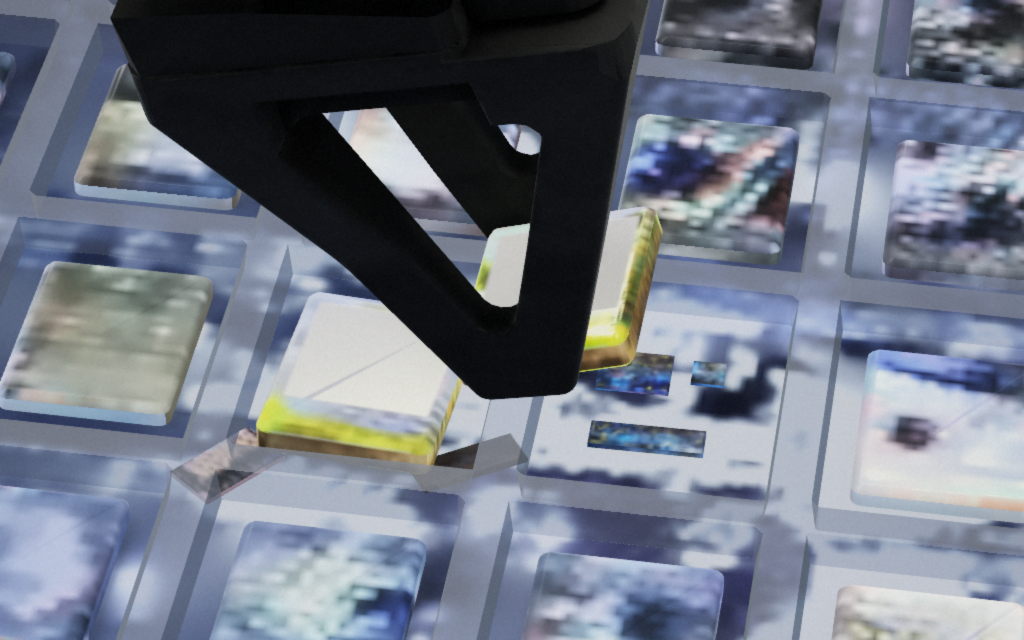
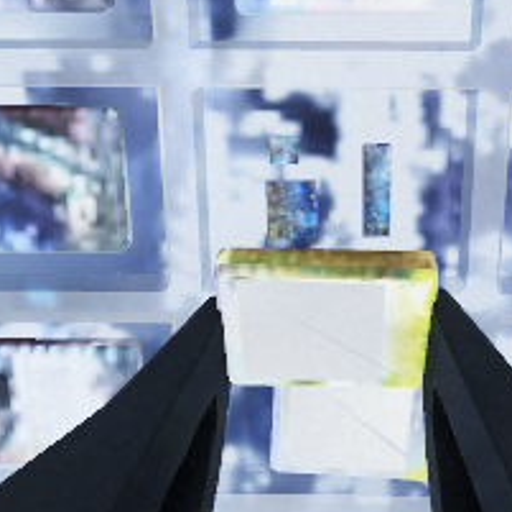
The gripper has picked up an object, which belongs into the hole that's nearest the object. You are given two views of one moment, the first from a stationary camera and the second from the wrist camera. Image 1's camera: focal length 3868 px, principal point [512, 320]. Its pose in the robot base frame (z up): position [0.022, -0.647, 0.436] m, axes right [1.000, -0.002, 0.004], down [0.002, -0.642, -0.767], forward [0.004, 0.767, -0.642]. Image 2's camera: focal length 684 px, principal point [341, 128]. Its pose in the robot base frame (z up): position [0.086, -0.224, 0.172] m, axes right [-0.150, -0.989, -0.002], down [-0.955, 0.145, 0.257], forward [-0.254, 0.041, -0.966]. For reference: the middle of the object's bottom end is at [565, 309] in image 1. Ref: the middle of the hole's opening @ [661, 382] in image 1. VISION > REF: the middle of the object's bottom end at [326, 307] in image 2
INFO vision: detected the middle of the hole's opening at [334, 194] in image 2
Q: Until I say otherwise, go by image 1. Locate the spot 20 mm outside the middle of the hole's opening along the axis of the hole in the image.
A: [665, 277]

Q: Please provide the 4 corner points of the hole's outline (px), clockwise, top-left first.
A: [561, 271], [800, 295], [768, 501], [514, 474]

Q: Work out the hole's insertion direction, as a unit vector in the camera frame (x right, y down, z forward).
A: [0.00, 0.77, 0.64]

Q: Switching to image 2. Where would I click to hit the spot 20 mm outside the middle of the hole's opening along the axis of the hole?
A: [332, 245]

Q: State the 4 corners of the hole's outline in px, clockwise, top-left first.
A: [190, 86], [478, 88], [466, 294], [201, 292]

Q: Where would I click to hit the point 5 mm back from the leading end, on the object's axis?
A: [325, 332]

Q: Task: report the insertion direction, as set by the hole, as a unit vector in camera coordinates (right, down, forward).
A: [0.00, -0.26, 0.97]

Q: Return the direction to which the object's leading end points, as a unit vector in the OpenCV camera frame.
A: [0.02, -0.54, 0.84]

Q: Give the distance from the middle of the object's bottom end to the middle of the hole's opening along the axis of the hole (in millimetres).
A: 11

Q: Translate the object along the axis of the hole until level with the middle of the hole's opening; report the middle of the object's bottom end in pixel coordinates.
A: [328, 274]

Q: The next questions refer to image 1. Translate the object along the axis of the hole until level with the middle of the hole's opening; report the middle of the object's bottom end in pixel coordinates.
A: [564, 367]

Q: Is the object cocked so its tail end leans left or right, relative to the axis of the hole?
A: Left

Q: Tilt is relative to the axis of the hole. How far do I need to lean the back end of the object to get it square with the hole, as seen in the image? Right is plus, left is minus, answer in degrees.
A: 18°

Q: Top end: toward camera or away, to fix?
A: toward

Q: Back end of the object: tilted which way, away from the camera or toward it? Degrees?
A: Away from the camera, 3°

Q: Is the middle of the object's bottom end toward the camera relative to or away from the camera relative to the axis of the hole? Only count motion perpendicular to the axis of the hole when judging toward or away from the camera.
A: Away

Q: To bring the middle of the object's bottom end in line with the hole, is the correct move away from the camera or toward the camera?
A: Toward

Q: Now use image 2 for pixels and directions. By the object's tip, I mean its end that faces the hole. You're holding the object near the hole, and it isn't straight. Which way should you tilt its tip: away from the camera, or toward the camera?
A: away

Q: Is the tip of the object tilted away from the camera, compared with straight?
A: No
